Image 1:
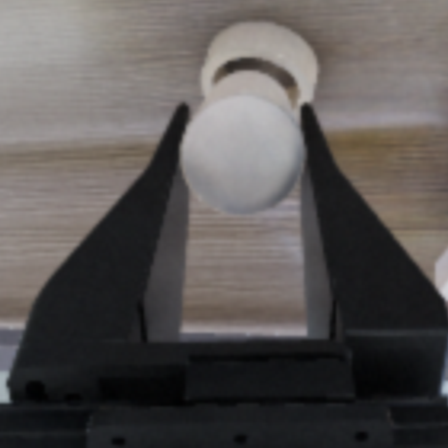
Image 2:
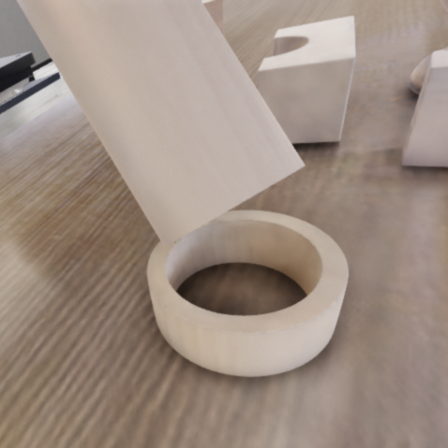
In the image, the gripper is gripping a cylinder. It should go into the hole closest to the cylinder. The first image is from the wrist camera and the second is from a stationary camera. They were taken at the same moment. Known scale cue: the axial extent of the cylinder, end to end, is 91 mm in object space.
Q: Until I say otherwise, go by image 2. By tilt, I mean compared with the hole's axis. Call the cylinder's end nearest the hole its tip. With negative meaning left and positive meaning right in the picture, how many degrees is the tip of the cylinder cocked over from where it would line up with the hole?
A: 28.9°
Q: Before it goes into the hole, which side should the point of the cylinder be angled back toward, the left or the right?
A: It should be angled back toward the left.
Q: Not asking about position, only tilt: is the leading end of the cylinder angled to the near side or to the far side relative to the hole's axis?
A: Near side
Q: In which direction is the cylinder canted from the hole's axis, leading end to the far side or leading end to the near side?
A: Near side
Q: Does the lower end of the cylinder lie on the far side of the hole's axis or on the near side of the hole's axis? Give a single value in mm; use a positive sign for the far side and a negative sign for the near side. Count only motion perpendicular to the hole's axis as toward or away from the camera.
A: 0.7
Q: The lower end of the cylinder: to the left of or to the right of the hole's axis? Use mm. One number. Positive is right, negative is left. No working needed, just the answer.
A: -1.7
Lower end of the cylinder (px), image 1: [247, 113]
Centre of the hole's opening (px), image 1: [255, 90]
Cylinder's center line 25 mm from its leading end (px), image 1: [247, 121]
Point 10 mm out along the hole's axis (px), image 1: [250, 109]
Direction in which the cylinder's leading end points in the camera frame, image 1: [-0.06, -0.07, 1.00]
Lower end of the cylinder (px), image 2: [229, 209]
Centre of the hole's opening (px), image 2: [237, 260]
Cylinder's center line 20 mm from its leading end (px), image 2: [179, 129]
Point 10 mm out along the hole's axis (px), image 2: [238, 224]
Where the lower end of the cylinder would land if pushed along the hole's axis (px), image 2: [229, 258]
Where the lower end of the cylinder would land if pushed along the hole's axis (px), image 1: [255, 86]
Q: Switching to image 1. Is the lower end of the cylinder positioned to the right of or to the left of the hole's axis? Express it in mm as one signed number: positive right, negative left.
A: -0.7
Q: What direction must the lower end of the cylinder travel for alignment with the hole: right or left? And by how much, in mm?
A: 0.7 mm right
